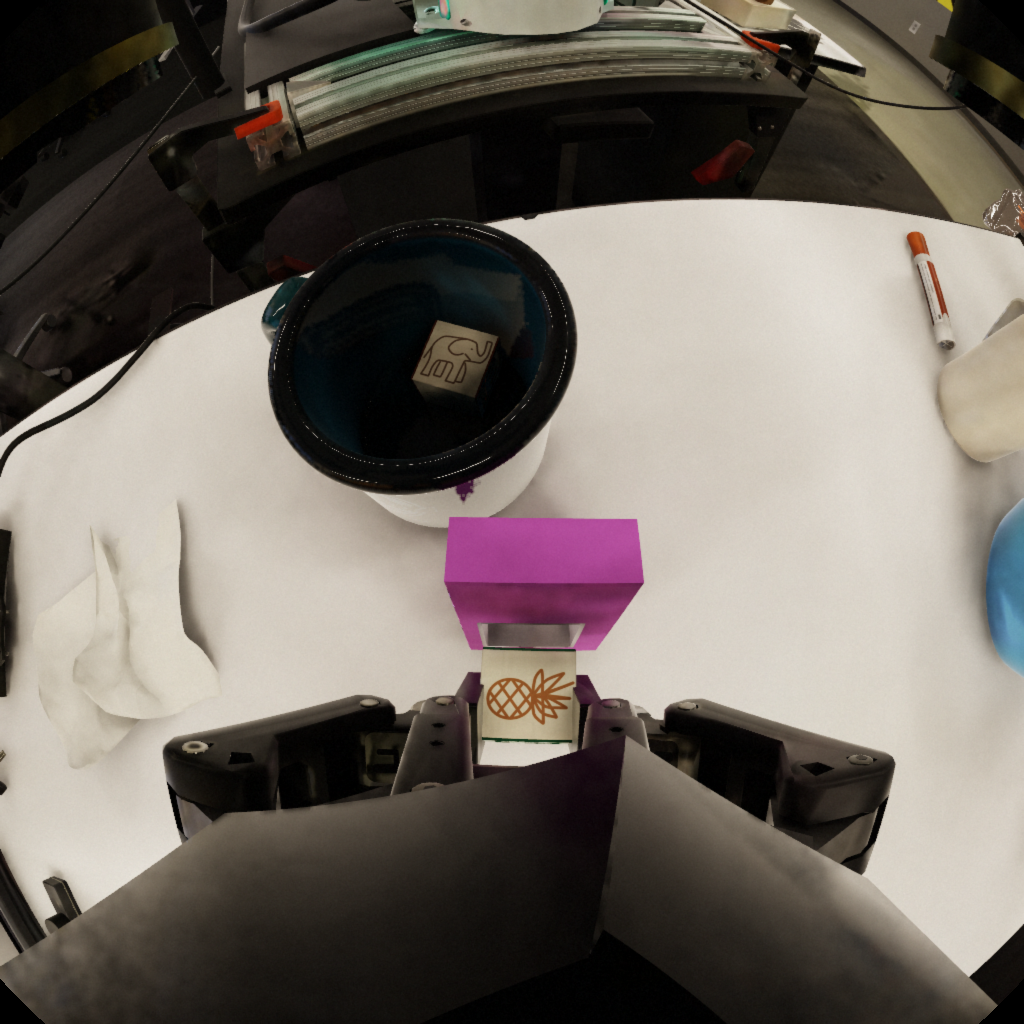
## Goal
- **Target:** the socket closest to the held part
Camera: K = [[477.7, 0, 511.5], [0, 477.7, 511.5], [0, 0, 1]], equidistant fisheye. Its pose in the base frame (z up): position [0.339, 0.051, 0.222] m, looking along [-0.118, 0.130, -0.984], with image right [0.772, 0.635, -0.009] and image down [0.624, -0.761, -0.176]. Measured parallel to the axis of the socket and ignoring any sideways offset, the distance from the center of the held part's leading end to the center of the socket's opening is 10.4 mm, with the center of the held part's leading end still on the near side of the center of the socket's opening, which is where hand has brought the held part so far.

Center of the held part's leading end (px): x=529, y=657
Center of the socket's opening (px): x=529, y=636
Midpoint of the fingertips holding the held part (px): x=527, y=701
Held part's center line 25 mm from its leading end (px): x=527, y=729
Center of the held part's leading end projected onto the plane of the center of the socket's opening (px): x=529, y=628
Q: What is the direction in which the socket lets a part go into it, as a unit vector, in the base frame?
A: [-0.59, 0.74, -0.32]
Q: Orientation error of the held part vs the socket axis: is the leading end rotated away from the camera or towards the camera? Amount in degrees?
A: 0°
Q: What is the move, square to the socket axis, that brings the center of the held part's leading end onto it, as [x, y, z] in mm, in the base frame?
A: [2.8, -2.9, -11.6]
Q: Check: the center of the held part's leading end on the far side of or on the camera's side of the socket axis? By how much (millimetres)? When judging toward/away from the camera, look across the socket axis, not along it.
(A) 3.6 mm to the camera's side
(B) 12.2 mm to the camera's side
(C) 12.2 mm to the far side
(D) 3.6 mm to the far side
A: B
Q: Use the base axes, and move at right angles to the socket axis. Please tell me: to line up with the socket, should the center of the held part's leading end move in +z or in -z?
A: -z
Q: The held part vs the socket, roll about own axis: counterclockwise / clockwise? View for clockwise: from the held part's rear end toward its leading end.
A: Counterclockwise
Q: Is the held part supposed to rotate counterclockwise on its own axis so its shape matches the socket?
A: No
